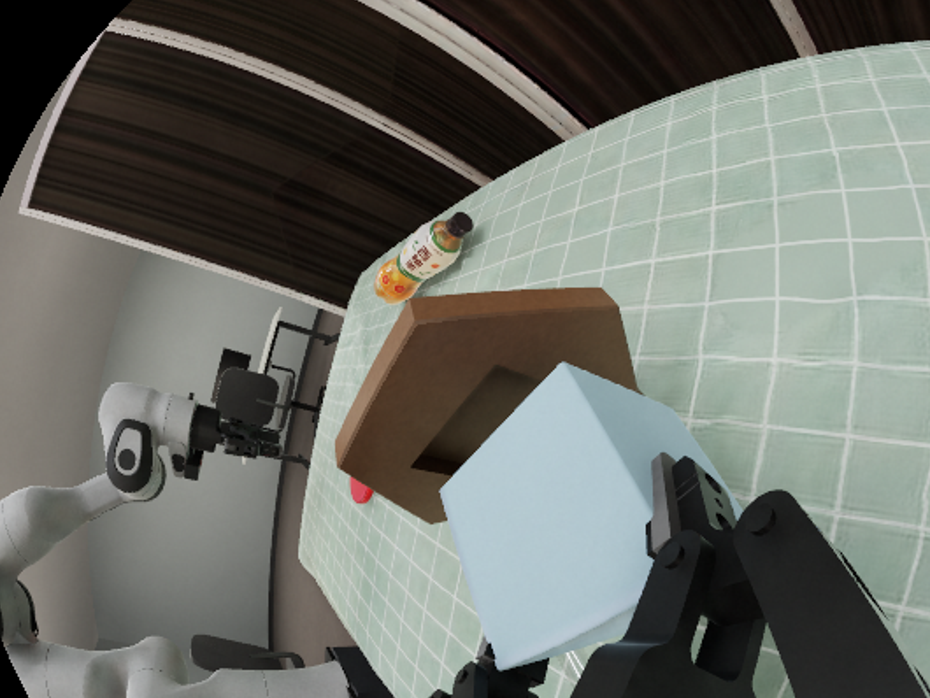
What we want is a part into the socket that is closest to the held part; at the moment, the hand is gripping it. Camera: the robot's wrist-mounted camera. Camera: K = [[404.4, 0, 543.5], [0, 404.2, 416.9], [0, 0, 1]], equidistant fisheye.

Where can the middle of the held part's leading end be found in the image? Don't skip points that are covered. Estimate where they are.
(560, 450)
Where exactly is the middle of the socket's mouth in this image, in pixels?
(506, 437)
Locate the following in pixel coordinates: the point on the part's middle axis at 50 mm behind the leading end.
(617, 567)
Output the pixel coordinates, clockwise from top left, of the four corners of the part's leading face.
(550, 354), (672, 407), (565, 504), (433, 495)
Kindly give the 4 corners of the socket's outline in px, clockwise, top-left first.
(487, 360), (601, 403), (519, 487), (407, 472)
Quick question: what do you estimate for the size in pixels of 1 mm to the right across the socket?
2.1
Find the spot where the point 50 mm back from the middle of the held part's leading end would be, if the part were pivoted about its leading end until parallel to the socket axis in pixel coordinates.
(620, 565)
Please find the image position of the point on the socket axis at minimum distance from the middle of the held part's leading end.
(532, 498)
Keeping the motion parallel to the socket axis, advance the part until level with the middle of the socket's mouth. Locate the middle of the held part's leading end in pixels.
(526, 386)
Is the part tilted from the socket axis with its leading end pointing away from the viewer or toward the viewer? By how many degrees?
toward, 1°
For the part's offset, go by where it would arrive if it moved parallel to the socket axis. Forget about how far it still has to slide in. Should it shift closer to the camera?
No
